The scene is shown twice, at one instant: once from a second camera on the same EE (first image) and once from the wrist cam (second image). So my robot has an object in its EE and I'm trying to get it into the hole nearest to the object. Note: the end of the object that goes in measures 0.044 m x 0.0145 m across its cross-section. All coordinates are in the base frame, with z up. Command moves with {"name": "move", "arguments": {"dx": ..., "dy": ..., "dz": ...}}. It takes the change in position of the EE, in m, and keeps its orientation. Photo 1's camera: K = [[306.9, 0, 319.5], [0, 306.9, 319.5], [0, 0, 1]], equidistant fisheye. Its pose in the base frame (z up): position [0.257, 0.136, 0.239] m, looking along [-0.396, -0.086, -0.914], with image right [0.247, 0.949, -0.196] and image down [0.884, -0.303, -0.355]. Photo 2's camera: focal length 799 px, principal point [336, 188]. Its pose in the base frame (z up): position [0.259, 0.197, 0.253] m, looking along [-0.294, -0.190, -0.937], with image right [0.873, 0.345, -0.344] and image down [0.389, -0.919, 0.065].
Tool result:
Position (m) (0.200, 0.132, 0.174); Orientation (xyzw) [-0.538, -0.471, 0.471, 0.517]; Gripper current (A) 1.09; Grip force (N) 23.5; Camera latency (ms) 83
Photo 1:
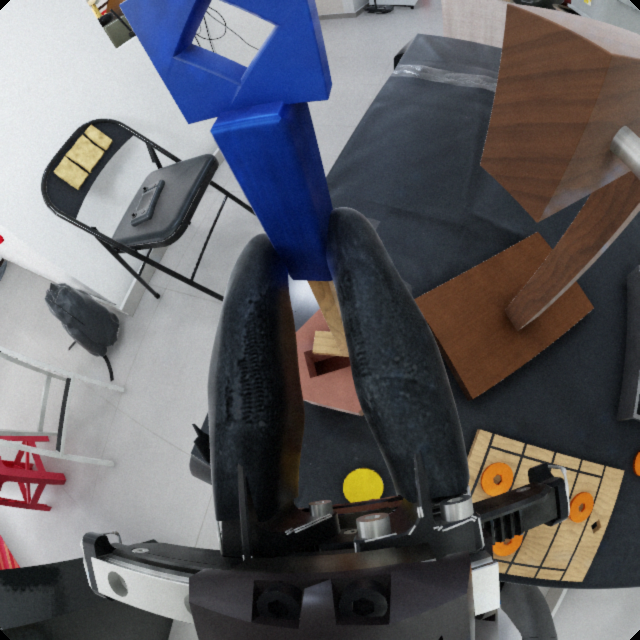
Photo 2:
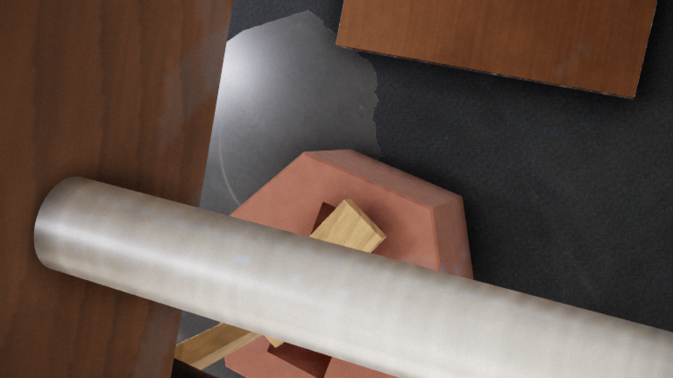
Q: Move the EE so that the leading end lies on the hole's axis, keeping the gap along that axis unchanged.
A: {"name": "move", "arguments": {"dx": 0.002, "dy": -0.007, "dz": 0.000}}

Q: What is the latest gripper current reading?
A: 1.09 A
